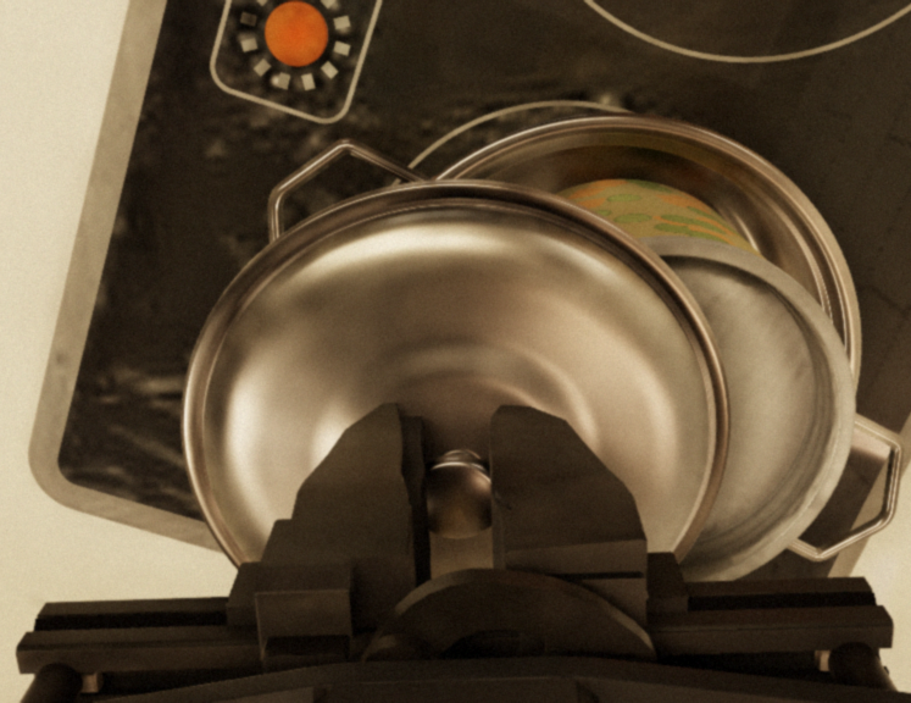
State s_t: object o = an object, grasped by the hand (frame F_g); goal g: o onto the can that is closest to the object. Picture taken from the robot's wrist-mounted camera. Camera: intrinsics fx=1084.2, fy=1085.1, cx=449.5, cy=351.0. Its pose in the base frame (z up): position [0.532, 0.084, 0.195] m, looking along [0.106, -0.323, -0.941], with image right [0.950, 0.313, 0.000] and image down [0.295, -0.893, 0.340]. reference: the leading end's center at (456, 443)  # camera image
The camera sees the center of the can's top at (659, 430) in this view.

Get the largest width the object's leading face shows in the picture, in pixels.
547 px

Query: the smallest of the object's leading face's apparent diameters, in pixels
479 px

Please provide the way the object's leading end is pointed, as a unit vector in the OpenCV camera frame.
[0.00, -0.41, 0.91]

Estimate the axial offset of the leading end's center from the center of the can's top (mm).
4 mm

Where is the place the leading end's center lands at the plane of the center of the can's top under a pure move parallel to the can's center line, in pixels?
(456, 432)

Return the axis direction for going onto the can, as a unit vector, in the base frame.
[0.00, 0.00, -1.00]

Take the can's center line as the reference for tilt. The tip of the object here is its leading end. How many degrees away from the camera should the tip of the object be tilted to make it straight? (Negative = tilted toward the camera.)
4°

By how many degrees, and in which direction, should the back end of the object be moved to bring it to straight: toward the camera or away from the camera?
4°, toward the camera

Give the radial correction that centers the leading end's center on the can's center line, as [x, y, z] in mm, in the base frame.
[32.7, 11.2, 0.0]

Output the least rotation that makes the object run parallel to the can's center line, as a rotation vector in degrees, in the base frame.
[-4, -2, 0]

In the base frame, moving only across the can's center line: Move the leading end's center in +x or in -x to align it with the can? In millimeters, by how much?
+x, 33 mm

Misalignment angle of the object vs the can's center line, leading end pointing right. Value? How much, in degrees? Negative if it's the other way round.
1

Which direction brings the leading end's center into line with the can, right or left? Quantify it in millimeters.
Right, 34 mm

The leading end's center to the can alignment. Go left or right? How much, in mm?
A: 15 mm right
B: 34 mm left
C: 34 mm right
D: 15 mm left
C

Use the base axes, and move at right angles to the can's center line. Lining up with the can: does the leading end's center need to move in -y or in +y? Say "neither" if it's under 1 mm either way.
+y

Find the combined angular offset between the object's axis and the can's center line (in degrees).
4 degrees
